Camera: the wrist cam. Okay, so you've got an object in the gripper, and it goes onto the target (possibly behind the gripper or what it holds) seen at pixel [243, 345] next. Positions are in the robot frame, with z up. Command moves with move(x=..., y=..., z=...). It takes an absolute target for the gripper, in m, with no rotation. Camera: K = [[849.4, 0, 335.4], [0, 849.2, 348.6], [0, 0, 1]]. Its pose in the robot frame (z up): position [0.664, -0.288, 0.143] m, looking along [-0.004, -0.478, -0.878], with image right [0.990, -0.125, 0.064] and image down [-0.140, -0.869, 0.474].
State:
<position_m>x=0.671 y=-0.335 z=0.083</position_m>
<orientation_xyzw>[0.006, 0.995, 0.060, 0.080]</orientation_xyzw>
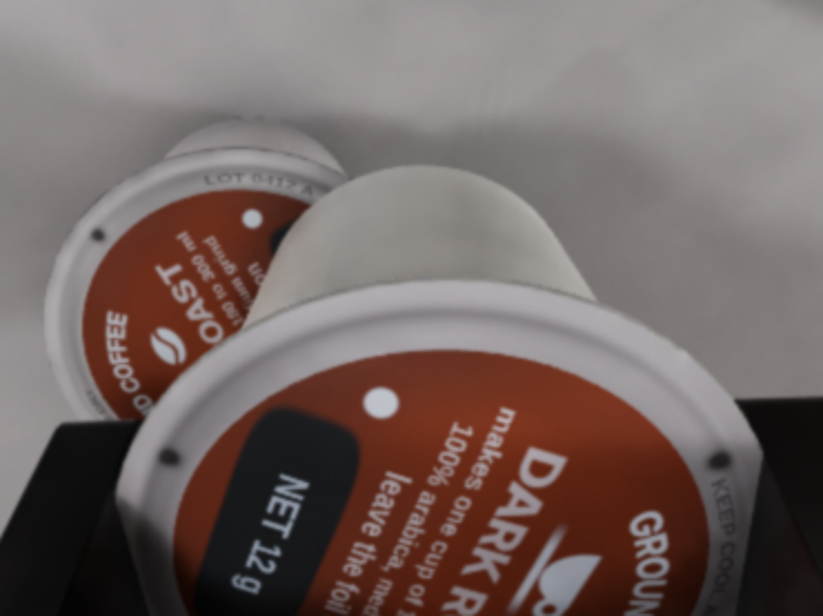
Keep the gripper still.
move(x=0.671, y=-0.335, z=0.083)
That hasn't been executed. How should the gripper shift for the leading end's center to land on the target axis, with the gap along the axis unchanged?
move(x=0.649, y=-0.338, z=0.083)
